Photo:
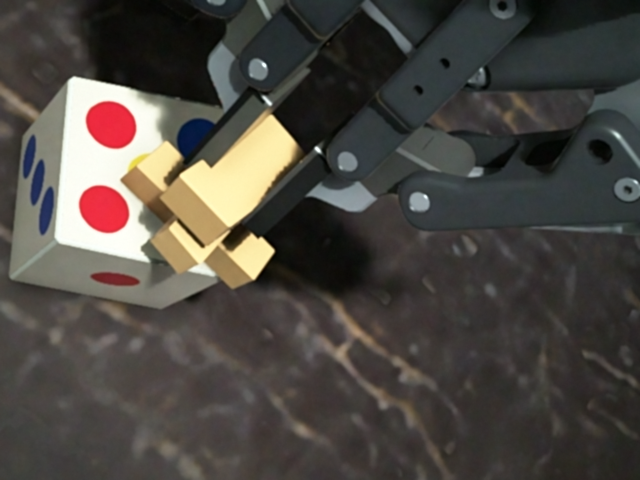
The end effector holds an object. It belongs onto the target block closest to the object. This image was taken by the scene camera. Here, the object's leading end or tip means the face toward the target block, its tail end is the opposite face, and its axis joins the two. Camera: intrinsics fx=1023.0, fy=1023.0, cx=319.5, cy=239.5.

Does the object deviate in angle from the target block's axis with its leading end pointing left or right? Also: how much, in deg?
Right, 0.6 degrees
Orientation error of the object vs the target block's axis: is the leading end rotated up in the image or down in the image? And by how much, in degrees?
Down, 7.3 degrees
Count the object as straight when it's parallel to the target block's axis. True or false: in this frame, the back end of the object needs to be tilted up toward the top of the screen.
False
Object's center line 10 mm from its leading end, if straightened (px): [242, 180]
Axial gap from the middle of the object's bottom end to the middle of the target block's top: 2.8 mm
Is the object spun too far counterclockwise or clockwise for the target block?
Clockwise
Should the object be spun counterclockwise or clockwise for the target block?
Counterclockwise
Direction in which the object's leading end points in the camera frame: [-0.49, 0.35, 0.80]
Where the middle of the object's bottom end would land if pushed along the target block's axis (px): [222, 193]
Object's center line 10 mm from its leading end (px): [242, 176]
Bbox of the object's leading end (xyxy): [160, 139, 286, 246]
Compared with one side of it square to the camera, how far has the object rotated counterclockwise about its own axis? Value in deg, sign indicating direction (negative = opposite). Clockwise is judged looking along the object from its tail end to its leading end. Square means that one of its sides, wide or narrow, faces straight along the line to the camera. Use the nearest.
-6.5
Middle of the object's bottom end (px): [226, 191]
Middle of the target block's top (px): [230, 196]
